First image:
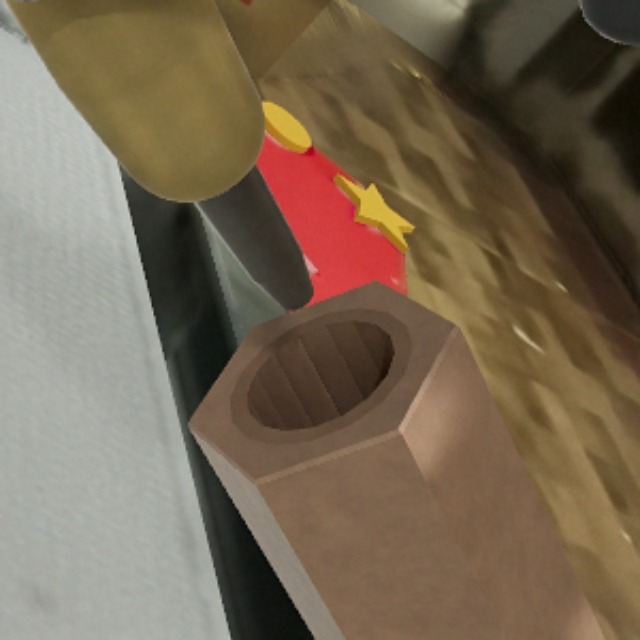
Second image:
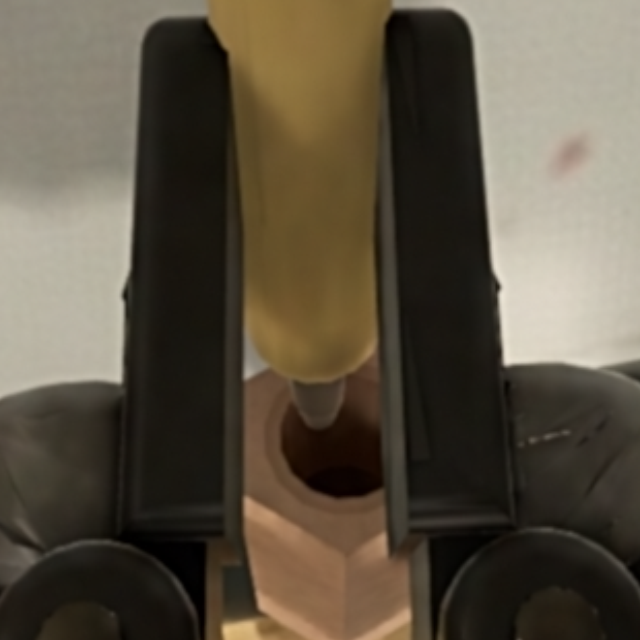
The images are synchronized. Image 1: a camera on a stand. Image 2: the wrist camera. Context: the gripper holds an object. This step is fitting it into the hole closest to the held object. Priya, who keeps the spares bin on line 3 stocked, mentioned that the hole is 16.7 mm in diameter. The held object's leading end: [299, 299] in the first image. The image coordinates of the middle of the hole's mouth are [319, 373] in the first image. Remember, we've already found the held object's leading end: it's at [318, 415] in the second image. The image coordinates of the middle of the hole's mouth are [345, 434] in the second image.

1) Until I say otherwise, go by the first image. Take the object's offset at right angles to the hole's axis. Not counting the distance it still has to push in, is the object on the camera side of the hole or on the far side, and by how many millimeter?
On the camera side, 3.7 mm.
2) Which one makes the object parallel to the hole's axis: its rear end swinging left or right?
right
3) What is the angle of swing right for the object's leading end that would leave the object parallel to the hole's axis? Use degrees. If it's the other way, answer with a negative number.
-4
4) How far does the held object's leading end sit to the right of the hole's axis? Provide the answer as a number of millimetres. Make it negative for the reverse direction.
1.7
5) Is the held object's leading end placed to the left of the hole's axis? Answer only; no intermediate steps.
no
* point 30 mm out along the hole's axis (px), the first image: [197, 143]
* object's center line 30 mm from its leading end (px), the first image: [146, 59]
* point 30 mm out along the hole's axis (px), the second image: [347, 322]
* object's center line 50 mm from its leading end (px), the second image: [305, 132]
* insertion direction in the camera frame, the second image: [0.00, 0.57, 0.82]
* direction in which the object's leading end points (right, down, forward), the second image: [0.01, 0.63, 0.78]
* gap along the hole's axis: 11.4 mm
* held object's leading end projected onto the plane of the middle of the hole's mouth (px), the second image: [320, 453]
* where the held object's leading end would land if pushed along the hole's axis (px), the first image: [343, 384]
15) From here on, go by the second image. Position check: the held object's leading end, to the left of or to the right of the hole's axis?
left
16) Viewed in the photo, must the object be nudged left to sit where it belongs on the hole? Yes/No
No
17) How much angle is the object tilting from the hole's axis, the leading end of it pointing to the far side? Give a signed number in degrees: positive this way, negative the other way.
-4
